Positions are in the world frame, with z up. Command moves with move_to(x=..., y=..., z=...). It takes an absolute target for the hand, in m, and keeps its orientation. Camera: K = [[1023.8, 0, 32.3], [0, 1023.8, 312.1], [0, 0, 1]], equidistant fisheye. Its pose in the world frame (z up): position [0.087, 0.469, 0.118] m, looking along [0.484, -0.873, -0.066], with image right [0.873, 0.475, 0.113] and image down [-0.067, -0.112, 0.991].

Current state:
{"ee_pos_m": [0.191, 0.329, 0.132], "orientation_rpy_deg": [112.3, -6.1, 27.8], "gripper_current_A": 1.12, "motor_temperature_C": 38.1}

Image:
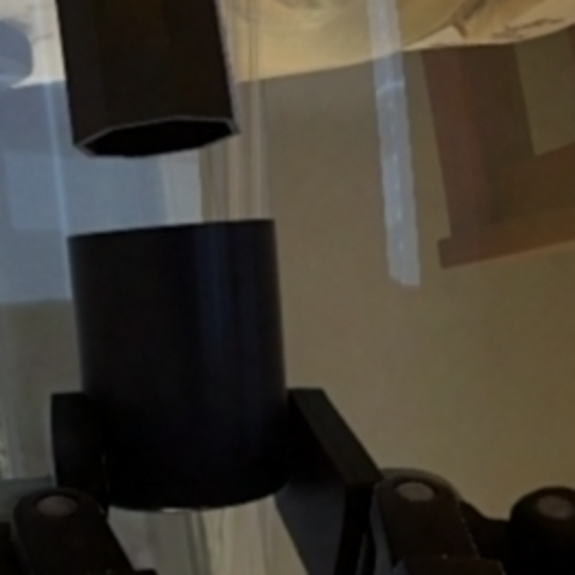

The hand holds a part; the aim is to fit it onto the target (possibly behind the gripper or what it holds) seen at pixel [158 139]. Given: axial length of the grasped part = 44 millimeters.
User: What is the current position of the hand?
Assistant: [0.191, 0.329, 0.132]
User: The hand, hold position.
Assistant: move_to(x=0.191, y=0.329, z=0.132)
